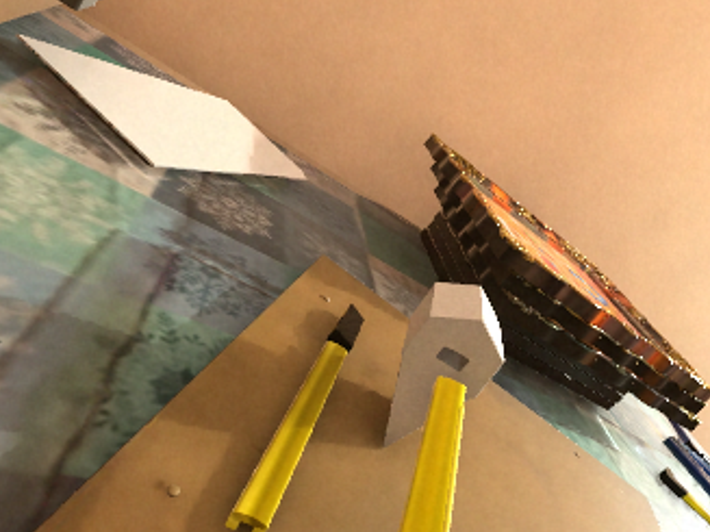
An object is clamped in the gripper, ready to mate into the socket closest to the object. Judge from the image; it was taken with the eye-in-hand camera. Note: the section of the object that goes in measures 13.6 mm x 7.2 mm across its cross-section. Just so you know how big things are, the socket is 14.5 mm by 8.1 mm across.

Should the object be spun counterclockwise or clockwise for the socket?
Clockwise
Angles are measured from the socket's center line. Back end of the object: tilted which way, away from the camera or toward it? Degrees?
Away from the camera, 6°
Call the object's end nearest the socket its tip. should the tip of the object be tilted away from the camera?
yes
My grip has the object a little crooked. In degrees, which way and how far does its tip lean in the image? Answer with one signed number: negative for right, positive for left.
-5°
